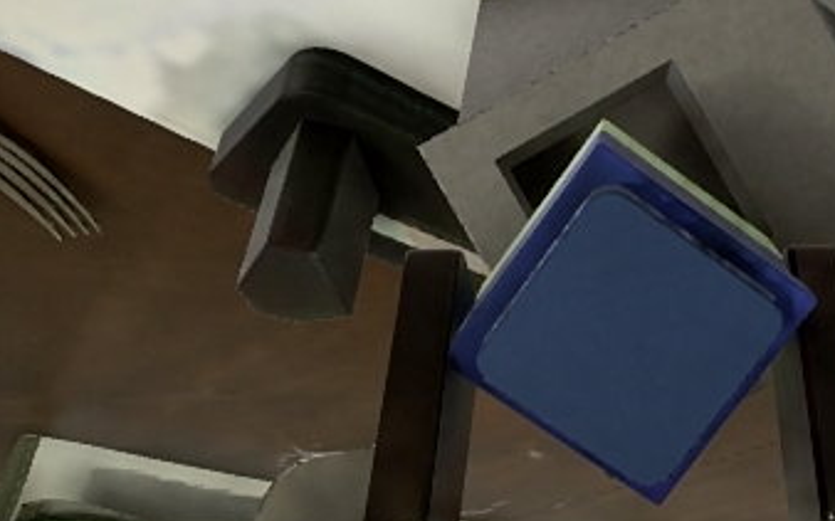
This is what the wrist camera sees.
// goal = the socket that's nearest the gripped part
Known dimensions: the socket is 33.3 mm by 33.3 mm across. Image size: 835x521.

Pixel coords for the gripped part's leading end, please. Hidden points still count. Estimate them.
(626, 260)
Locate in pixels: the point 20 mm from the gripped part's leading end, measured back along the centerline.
(628, 292)
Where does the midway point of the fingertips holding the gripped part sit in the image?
(627, 275)
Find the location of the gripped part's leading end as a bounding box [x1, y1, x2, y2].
[483, 117, 769, 397]
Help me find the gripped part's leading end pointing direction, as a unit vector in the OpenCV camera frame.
[-0.05, -0.17, 0.98]
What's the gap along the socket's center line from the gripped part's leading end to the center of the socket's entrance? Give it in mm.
Hard to tell when looking along the axis: roughly 0 to 8 mm. A side view would help.
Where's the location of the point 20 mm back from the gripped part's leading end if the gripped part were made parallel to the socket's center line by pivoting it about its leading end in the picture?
(628, 265)
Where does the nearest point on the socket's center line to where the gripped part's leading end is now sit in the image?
(635, 196)
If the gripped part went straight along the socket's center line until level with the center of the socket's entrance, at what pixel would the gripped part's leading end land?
(626, 259)
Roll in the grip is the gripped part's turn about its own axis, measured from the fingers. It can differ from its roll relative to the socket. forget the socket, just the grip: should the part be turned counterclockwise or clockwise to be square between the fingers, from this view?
counterclockwise
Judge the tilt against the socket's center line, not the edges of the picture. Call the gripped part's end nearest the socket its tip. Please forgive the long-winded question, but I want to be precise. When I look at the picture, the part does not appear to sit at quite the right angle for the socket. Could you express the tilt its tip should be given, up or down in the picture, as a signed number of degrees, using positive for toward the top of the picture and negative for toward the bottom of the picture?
-11°
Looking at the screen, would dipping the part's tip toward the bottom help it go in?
Yes
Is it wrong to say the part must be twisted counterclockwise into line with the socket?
Yes
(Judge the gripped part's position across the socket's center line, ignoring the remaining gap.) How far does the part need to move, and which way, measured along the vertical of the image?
10.0 mm toward the top
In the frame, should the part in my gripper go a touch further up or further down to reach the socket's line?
up
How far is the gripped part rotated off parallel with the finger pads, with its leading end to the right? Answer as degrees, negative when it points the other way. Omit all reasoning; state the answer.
0
